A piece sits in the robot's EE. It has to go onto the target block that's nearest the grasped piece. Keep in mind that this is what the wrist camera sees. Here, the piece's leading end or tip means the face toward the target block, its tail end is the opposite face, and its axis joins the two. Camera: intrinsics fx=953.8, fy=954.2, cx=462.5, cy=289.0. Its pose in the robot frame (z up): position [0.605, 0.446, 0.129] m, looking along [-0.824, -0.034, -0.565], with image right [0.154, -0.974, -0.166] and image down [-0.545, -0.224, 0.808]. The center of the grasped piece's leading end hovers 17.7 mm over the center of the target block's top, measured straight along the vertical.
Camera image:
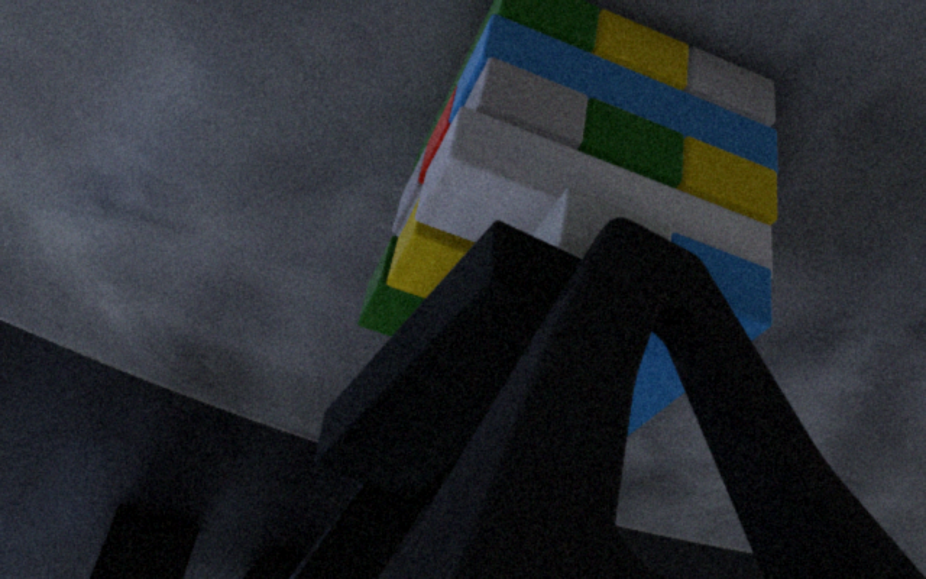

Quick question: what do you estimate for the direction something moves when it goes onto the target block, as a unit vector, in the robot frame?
[0.00, 0.00, -1.00]
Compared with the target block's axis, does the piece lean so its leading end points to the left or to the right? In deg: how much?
5° left
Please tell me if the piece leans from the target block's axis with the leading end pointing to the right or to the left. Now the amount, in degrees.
5° left
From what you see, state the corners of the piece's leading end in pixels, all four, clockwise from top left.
[496, 216], [604, 267], [414, 443], [323, 410]
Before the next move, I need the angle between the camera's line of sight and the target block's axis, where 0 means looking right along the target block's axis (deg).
55
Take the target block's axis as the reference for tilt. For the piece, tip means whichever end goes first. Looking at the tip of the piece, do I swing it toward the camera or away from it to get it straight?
Toward
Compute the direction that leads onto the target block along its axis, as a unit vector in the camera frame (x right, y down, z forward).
[0.17, -0.81, 0.57]
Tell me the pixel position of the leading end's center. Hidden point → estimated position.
[449, 346]
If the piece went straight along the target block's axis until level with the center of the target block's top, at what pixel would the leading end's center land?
[469, 248]
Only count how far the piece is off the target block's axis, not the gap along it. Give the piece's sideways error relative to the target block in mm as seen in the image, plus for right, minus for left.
+3 mm
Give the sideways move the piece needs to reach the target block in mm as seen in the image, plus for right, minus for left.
-3 mm
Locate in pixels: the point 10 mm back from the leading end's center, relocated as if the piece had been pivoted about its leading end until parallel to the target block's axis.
[436, 408]
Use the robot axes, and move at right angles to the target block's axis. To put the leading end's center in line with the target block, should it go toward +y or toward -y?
+y
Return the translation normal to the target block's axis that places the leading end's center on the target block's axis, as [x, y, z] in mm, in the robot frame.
[-8.7, 2.8, 0.0]
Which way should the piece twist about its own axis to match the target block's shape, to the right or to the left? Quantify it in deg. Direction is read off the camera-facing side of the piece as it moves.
10° left
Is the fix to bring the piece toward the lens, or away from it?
Away from the lens, 9 mm.
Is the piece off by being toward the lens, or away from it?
Toward the lens, 9 mm.
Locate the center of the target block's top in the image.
[444, 276]
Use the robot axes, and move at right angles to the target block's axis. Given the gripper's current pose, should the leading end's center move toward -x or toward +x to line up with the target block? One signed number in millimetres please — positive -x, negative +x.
9
